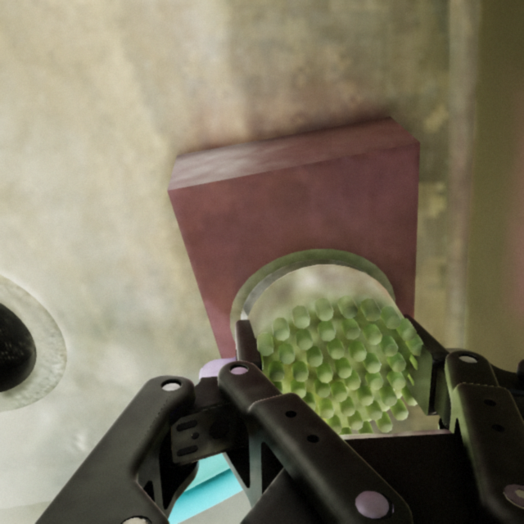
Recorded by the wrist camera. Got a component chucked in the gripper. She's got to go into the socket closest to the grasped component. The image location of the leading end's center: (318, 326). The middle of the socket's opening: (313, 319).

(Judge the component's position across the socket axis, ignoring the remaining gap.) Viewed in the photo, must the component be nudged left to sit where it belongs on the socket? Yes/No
Yes
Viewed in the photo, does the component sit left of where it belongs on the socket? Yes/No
No
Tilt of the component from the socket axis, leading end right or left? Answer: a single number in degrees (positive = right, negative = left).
-2
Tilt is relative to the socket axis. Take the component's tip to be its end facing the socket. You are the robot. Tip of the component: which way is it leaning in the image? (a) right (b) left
b
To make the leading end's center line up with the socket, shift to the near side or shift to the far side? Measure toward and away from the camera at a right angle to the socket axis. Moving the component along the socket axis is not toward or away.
far side
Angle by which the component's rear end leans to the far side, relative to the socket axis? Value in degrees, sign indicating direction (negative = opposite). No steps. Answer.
-7
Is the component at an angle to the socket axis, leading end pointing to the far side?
yes
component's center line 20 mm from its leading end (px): (329, 357)
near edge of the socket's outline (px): (298, 261)
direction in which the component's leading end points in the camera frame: [-0.07, -0.45, 0.89]
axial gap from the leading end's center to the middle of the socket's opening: 10.2 mm
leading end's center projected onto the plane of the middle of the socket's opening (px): (314, 310)
